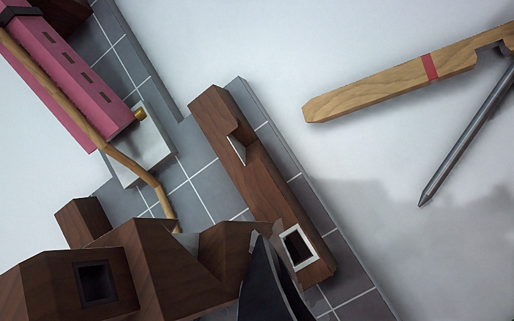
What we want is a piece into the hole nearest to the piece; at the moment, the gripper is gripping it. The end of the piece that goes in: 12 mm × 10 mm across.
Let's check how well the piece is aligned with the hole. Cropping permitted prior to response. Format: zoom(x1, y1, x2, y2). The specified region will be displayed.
zoom(210, 171, 360, 321)
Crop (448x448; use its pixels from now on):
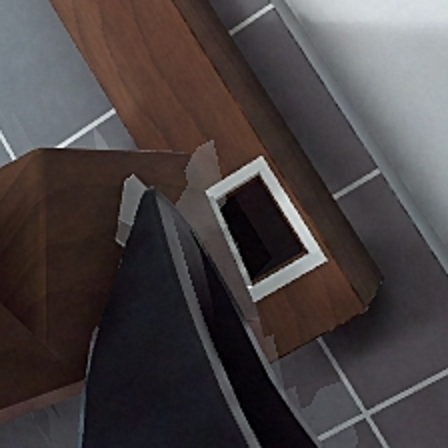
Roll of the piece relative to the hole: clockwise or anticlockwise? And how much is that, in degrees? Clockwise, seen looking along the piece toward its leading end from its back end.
clockwise, 5°
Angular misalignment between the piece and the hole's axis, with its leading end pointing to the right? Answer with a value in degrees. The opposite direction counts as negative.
5
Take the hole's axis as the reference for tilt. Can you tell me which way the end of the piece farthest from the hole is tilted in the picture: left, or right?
Left
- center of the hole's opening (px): [252, 232]
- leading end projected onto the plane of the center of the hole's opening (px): [261, 210]
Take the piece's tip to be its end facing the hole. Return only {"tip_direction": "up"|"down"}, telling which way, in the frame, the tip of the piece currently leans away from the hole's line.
{"tip_direction": "down"}
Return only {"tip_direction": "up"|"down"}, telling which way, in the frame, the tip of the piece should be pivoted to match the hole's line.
{"tip_direction": "up"}
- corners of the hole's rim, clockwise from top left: [199, 212], [258, 175], [307, 253], [245, 289]
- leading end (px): [209, 254]
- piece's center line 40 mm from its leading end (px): [57, 282]
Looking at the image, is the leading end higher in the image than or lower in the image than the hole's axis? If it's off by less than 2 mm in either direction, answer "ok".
higher
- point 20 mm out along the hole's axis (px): [215, 265]
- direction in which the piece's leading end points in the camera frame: [0.42, 0.16, 0.89]
